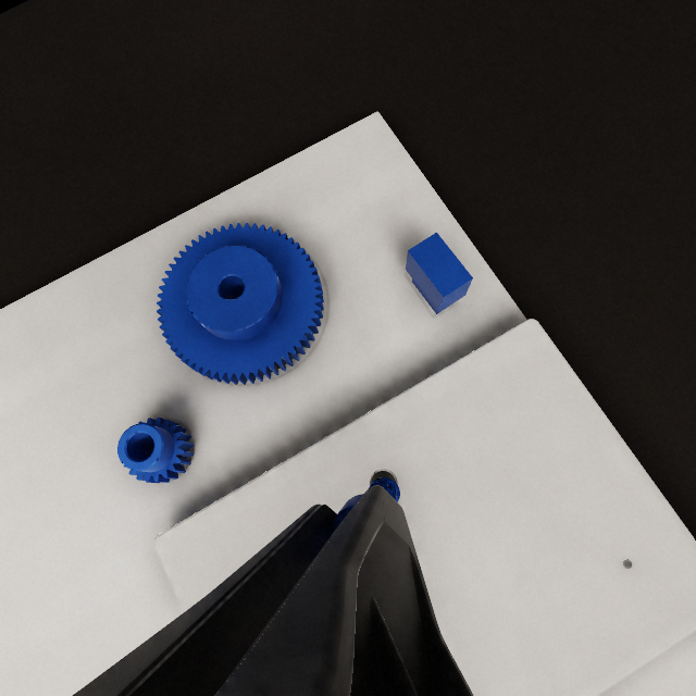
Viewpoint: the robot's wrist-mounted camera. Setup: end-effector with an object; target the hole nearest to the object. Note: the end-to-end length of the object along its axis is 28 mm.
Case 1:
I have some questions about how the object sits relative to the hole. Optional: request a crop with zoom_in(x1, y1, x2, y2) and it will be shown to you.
zoom_in(340, 420, 450, 530)
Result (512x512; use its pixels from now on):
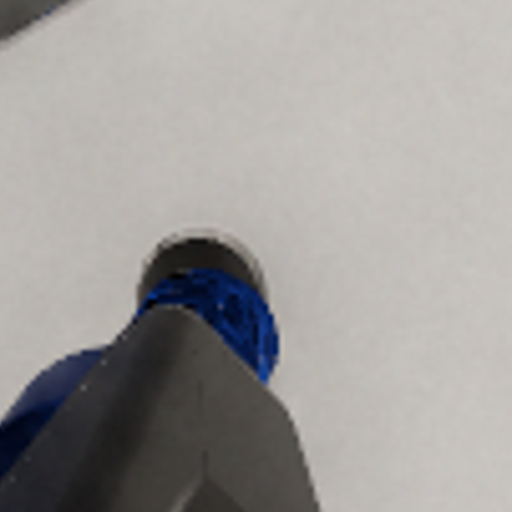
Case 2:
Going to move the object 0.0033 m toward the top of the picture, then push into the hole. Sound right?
No. Swing the object's top 12.0 deg to the right and 18.7 deg toward the top of the picture, pivoting on its lower end. Then make that move, and slide it straight in.
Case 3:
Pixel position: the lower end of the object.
(207, 337)
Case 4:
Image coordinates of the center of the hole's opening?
(201, 293)
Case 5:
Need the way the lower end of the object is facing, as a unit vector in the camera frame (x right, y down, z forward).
[0.25, -0.07, 0.96]
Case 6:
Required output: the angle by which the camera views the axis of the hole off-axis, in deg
1.7 deg
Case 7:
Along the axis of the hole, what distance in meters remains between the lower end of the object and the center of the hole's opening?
Unclear from nearly end-on: roughly 0.0270 to 0.0470 m. A look from the side would settle it.
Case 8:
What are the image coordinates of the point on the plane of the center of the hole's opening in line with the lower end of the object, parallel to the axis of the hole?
(200, 342)
